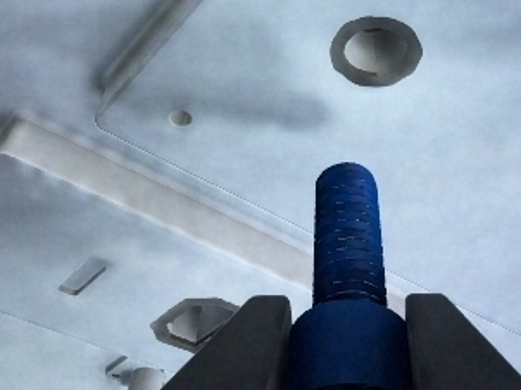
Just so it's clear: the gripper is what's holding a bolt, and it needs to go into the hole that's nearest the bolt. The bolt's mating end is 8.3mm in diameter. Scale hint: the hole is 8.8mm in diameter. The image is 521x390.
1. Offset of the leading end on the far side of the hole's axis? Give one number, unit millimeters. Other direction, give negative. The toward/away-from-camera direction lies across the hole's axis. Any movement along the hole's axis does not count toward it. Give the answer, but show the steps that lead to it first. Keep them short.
Leading end at [346, 185], hole at [375, 53]
Gap along the axis ≈ 11.7 mm
Pushed straight in, it lands at [344, 119]
Its miss has a component of 64.5 px away from the camera
Scale that way ≈ 5.02 px/mm
Offset = 64.5 / 5.02 = 12.8 mm
So: +12.8

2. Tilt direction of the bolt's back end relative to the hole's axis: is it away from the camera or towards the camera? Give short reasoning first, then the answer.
Leading end at [346, 185]
20 mm back along its center line: [349, 333]
If it were straight, that would be at [351, 347]
The difference has a component of 12.6 px towards the camera
At about 4.66 px/mm, that's 12.6 / 4.66 = 2.7 mm
Its back end leans asin(2.7 / 20) = 8° that way, so its leading end points away from the camera
So: Towards

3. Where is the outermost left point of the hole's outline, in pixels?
[343, 54]

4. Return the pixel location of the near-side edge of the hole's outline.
[374, 28]

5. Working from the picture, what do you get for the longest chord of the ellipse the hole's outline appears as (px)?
64

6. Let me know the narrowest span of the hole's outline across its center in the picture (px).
48

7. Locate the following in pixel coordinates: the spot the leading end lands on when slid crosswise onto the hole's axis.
[382, 117]
